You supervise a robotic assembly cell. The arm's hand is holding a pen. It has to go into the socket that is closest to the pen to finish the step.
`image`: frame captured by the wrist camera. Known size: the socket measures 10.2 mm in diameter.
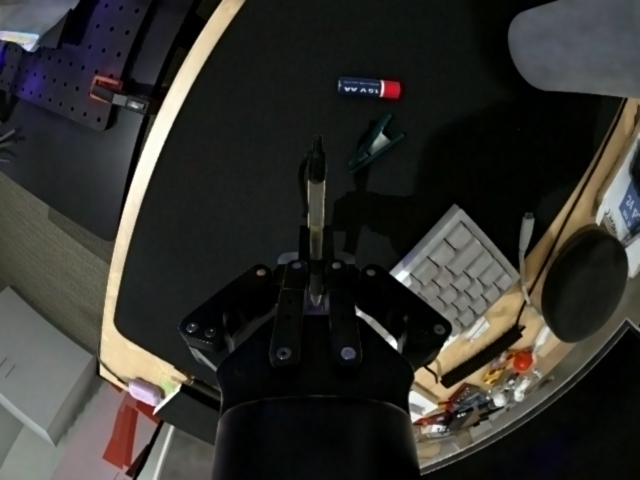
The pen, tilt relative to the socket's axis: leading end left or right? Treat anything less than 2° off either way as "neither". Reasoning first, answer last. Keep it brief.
Leading end at (315, 304)
50 mm back along its center line: (315, 261)
If it were straight, that would be at (316, 252)
The difference has a component of 0.7 px left
At about 1.35 px/mm, that's 0.7 / 1.35 = 0.5 mm
Its back end leans asin(0.5 / 50) = 1° that way, so its leading end points right
Final answer: neither
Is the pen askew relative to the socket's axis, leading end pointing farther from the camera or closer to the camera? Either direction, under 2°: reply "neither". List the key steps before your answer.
If it were straight, the pen would be seen about 52° from end-on
It's seen about 39° from end-on
Its back end leans 52 - 39 = 13° closer to the camera, so its leading end points farther from the camera
Final answer: farther
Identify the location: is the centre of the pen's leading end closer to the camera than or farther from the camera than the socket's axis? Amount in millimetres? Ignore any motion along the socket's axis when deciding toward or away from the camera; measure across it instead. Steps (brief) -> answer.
Leading end at (315, 304), socket at (312, 307)
Gap along the axis ≈ 1.5 mm
Pushed straight in, it lands at (315, 305)
Its miss has a component of 2.0 px farther from the camera
Scale that way ≈ 0.73 px/mm
Offset = 2.0 / 0.73 = 2.7 mm
Final answer: farther, 2.7 mm
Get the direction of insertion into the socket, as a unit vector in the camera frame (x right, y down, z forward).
[-0.02, 0.91, 0.42]
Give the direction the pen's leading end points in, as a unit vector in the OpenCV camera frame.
[-0.01, 0.79, 0.62]
